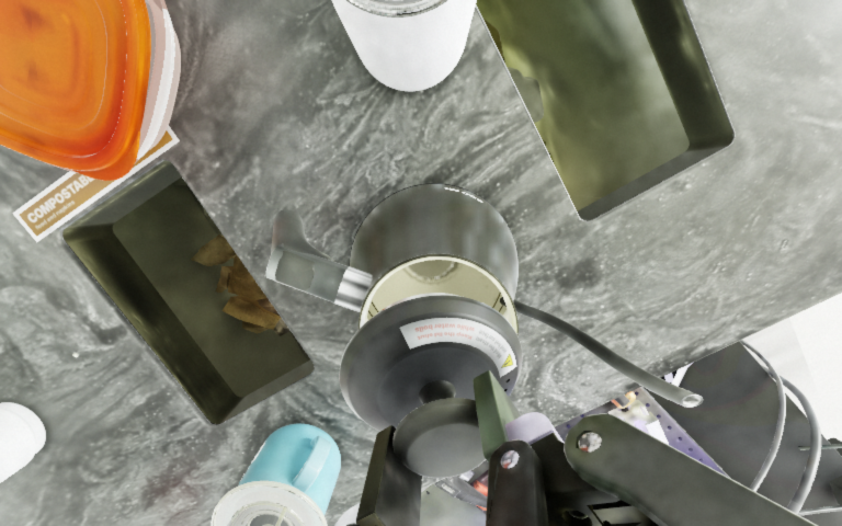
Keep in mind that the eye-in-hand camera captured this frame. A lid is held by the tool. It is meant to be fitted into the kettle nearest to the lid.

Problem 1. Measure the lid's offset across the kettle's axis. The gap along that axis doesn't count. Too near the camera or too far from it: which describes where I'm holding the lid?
Too far from it.
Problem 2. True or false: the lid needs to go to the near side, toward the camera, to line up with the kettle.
True
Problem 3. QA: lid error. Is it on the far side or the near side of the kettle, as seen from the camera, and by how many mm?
Far side, 4.2 mm
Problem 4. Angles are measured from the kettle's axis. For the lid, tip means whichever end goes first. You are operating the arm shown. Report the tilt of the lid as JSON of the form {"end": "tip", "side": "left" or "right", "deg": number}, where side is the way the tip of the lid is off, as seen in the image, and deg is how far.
{"end": "tip", "side": "left", "deg": 8}
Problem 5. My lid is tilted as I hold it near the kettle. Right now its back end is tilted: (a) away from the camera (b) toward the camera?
a
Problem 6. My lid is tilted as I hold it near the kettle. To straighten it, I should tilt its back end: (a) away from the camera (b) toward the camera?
b
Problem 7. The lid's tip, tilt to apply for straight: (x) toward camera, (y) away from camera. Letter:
y
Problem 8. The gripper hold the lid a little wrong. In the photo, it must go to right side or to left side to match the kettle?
Right side
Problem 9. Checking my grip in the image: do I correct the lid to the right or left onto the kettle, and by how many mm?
Right, 4.7 mm
